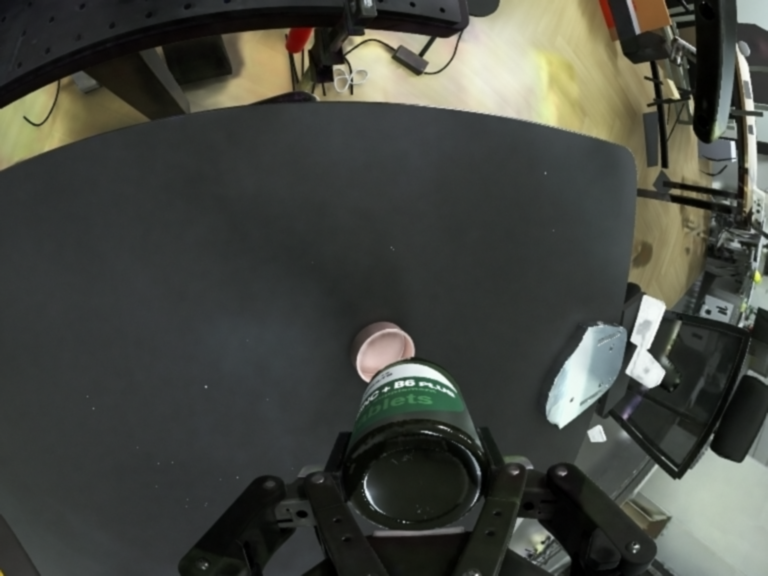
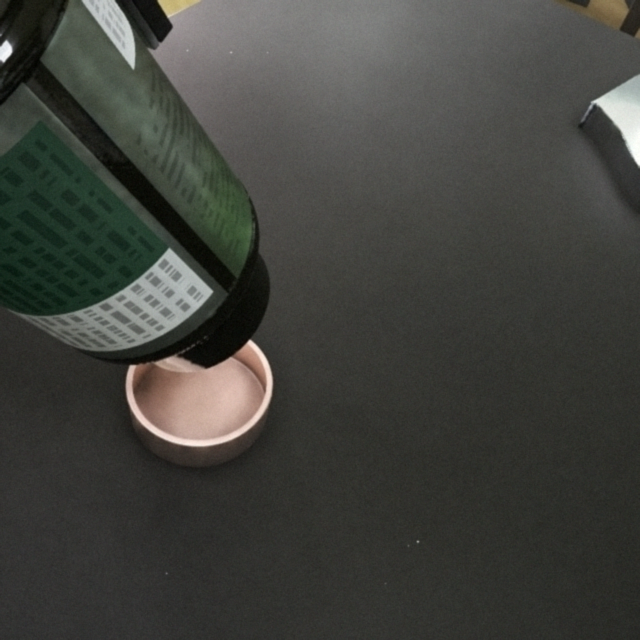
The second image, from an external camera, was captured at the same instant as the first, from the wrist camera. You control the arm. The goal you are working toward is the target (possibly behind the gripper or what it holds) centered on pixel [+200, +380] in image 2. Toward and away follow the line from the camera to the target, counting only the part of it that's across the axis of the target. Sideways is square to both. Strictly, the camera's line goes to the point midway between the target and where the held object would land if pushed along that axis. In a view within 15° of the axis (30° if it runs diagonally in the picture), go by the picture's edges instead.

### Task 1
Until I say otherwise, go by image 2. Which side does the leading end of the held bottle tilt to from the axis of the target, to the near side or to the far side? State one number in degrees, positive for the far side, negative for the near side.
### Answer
11
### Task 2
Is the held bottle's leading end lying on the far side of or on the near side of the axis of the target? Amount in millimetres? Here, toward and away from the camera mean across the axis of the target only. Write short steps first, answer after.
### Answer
Image 2: leading end at [199, 300], target at [200, 380]
Image 1: leading end at [411, 387], target at [386, 358]
Let g be the gap along the axis, d the offset away from image 2's camera, and s the offset to the right in image 2
s ≈ -0.5 mm
In image 2 it looks 25.0 mm out along the axis: 0.53 g + 0.85 d = 25.0
In image 1 it looks 28.2 mm out along the axis: 0.6 g - 0.13 d + 0.79 s = 28.2
Solving: g = 47.6 mm, d = -0.3 mm
=> Near side, 0.3 mm
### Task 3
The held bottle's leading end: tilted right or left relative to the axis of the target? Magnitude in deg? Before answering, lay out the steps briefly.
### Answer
Leading end at [199, 300]
50 mm back along its center line: [106, 214]
If it were straight, that would be at [199, 176]
The difference has a component of 92.4 px left
At about 4.1 px/mm, that's 92.4 / 4.1 = 22.5 mm
Its back end leans asin(22.5 / 50) = 27° that way, so its leading end points right
=> Right, 27°
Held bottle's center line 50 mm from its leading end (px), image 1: [412, 420]
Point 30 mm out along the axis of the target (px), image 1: [401, 375]
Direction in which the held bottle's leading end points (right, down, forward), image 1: [0.06, -0.10, 0.99]
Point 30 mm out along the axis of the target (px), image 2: [200, 332]
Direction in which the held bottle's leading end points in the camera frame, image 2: [0.30, 0.40, 0.87]
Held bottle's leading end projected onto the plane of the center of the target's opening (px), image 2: [199, 381]
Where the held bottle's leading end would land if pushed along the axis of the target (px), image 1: [386, 358]
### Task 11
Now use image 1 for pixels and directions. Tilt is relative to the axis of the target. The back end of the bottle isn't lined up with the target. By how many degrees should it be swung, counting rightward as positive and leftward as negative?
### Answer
+14°
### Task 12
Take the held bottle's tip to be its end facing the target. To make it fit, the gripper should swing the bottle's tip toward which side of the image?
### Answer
Left
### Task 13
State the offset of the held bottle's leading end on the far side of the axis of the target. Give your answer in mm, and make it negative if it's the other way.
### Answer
-0.4
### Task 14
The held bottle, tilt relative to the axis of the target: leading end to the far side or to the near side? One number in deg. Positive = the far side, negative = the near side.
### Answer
25
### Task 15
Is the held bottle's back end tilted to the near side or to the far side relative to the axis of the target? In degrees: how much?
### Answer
Near side, 25°
